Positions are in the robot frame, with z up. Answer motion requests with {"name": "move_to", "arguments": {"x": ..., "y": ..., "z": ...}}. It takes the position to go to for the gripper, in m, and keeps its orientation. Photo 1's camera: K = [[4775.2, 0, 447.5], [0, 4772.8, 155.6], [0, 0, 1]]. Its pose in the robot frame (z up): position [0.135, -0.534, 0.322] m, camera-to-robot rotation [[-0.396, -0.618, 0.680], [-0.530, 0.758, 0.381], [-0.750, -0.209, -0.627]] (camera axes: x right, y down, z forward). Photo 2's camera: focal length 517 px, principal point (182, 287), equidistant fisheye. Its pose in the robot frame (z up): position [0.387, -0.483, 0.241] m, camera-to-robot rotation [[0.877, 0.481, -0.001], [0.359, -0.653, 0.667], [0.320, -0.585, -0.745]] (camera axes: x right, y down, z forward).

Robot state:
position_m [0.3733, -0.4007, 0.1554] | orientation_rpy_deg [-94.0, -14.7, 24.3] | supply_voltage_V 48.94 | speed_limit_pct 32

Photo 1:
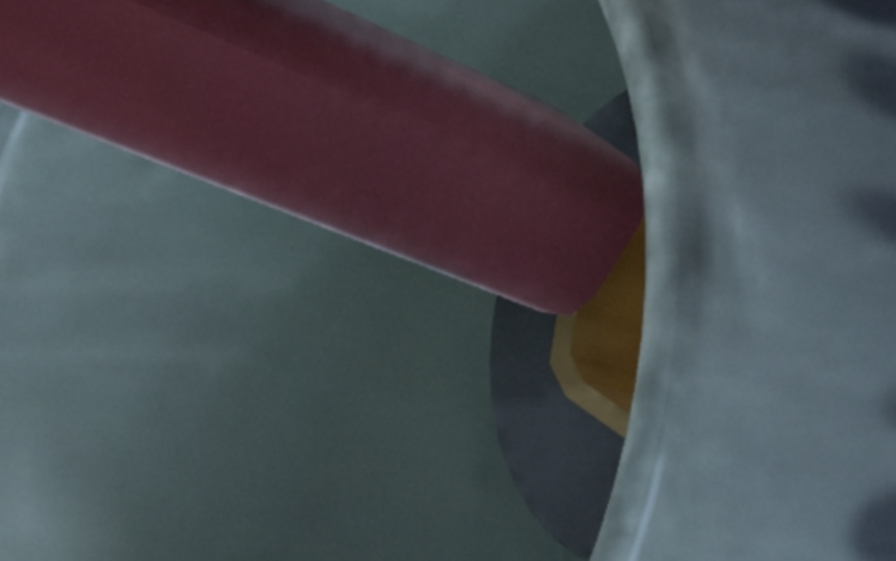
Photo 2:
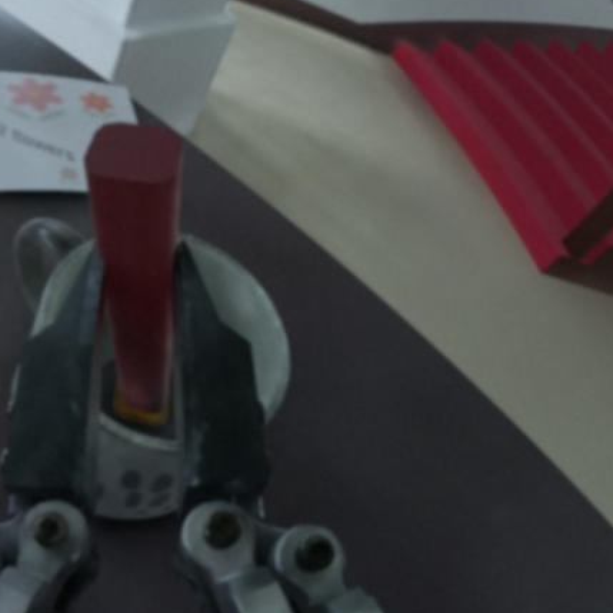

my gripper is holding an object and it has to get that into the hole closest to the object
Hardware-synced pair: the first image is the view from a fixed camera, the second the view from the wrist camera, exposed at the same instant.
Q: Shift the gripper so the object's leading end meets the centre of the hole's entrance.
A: {"name": "move_to", "arguments": {"x": 0.3740, "y": -0.3932, "z": 0.1370}}
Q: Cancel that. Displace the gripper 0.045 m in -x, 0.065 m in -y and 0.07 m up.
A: {"name": "move_to", "arguments": {"x": 0.3283, "y": -0.4657, "z": 0.2254}}
